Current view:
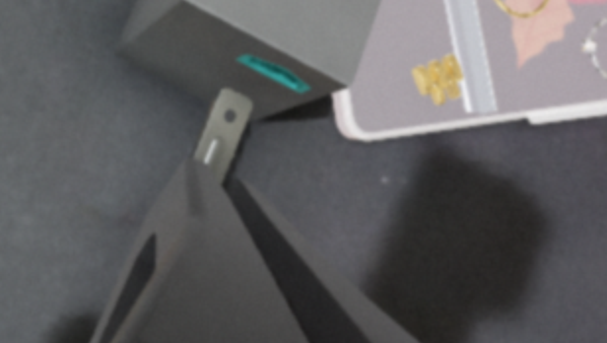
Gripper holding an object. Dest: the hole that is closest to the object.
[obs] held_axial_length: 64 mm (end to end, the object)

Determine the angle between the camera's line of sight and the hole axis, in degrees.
69
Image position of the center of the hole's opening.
x=276, y=72
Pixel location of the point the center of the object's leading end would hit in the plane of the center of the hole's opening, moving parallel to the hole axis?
x=249, y=62
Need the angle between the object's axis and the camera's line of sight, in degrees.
79
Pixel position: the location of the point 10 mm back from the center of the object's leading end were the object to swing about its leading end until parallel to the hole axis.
x=216, y=146
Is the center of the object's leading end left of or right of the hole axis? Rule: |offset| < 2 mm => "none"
left
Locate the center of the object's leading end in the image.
x=237, y=93
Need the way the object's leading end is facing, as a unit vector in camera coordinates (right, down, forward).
[0.38, -0.91, 0.18]
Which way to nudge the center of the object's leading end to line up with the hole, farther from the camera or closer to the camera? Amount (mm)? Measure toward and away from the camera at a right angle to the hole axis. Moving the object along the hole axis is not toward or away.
0 mm
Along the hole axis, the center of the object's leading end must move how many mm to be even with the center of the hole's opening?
6 mm
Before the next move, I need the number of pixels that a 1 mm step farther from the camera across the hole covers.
2.1
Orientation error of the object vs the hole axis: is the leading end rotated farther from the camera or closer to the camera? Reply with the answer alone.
closer
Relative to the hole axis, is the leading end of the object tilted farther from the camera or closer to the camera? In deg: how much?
8° closer
